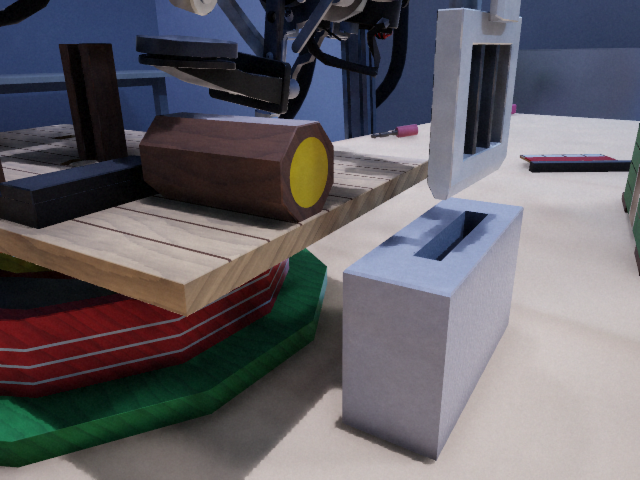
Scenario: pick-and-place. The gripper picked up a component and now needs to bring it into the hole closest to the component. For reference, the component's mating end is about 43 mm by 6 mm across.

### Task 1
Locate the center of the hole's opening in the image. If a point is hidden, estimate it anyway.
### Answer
(454, 232)

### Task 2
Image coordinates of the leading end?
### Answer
(469, 182)

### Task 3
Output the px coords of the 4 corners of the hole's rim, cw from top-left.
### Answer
(412, 255), (465, 210), (488, 213), (440, 261)

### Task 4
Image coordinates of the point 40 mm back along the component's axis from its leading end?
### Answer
(484, 22)

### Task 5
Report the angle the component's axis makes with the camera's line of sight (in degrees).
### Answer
76°

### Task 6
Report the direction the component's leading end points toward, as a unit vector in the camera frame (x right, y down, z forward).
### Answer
[0.02, 0.94, 0.35]

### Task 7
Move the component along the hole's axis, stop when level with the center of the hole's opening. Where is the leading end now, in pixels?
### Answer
(465, 231)

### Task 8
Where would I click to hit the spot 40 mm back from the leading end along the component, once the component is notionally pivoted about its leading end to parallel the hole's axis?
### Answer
(484, 22)

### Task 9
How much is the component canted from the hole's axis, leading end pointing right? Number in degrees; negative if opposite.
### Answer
0

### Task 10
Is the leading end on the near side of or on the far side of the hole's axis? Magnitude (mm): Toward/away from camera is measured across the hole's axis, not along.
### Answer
Far side, 1.2 mm

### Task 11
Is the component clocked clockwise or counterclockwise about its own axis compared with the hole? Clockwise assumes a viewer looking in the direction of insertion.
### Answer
Clockwise

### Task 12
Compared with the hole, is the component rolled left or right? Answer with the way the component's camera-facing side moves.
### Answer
Left

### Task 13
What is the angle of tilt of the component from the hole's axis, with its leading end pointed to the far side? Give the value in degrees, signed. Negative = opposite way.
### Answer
0

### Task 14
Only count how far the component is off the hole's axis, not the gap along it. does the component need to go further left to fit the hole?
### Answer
yes

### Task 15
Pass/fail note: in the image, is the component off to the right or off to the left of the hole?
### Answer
Off to the right
